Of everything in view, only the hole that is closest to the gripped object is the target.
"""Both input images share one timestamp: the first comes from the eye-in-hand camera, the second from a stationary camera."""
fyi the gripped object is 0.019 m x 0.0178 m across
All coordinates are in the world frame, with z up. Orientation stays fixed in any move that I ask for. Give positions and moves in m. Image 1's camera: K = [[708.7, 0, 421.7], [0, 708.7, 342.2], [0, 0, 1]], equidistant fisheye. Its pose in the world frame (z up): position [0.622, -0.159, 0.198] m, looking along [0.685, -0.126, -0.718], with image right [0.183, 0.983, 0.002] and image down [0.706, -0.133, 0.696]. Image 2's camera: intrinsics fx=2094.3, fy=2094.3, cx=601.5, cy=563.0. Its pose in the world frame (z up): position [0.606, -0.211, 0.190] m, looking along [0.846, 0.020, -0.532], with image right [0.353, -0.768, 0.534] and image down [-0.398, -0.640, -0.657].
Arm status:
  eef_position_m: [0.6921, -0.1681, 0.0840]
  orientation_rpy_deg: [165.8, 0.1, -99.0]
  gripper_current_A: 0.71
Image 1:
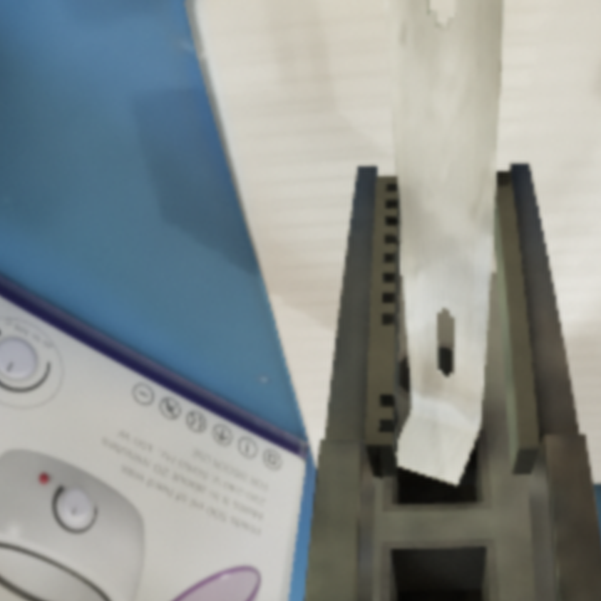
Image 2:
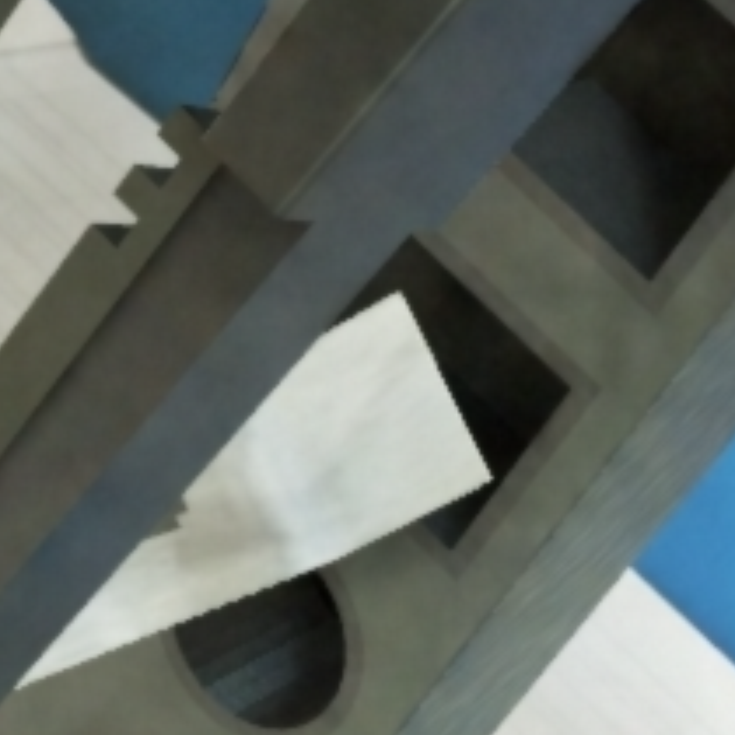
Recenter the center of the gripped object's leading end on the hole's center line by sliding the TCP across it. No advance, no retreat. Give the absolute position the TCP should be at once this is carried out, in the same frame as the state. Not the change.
[0.6921, -0.1678, 0.0867]
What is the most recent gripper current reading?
0.71 A
